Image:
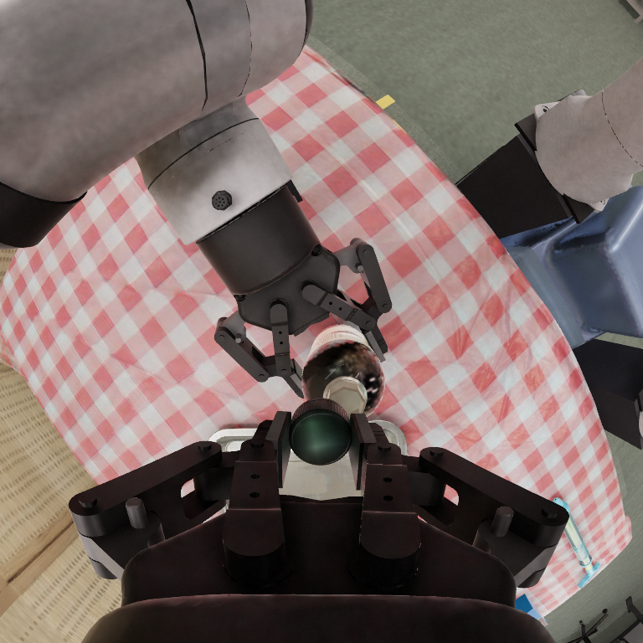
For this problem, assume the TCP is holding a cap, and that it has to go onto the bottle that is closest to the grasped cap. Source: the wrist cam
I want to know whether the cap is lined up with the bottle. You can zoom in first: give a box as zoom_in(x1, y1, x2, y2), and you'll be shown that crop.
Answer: zoom_in(250, 320, 400, 470)
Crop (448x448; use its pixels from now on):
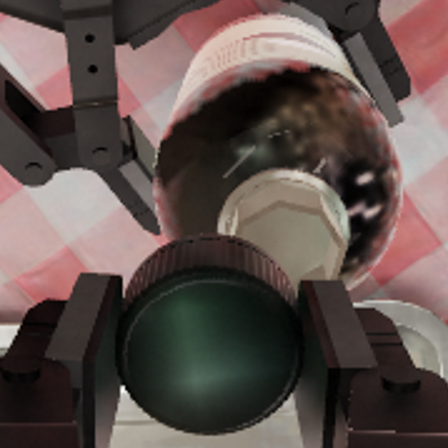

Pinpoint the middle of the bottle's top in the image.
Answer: (286, 257)

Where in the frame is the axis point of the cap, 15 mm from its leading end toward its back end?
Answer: (209, 352)

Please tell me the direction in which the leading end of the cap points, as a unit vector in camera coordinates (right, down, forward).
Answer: [0.00, -0.08, 1.00]

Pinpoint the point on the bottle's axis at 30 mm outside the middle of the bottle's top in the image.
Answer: (293, 316)

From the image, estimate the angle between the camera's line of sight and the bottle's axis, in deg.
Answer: 20°

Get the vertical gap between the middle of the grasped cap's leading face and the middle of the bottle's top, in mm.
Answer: 33.1 mm

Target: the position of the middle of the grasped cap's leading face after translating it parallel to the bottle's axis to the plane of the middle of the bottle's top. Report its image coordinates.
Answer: (215, 249)

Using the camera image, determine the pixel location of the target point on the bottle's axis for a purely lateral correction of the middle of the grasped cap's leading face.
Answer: (294, 323)

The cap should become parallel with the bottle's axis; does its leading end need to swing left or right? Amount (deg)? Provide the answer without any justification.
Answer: Right, 2°

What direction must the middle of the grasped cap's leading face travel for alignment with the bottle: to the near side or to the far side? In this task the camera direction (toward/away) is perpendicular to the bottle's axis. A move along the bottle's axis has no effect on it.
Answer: Far side

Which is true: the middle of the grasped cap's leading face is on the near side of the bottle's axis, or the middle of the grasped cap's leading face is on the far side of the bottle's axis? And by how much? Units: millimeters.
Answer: Near side, 2.0 mm

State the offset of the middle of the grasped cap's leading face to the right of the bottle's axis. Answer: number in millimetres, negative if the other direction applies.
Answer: -14.2

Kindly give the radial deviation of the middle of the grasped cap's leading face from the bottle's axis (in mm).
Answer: 14.4 mm
